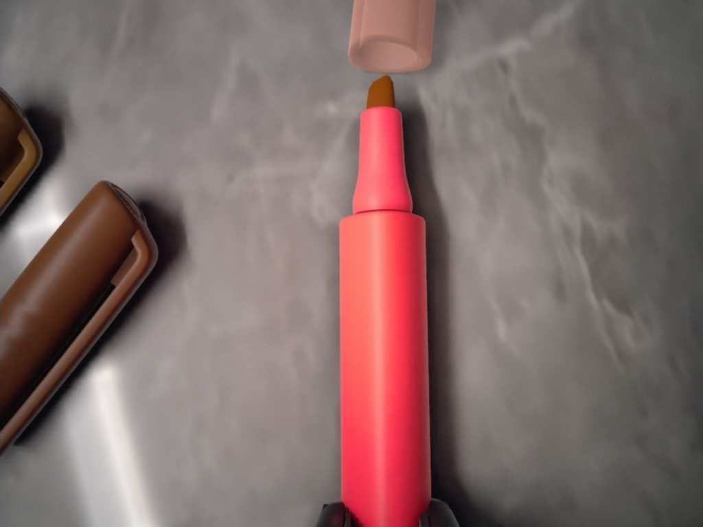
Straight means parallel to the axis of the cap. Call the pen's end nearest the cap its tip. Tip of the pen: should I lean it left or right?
Right.
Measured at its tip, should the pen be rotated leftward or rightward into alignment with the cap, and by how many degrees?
Rightward, 6.2°
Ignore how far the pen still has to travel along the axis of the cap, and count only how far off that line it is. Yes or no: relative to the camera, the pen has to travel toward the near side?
No
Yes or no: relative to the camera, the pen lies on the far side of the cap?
No
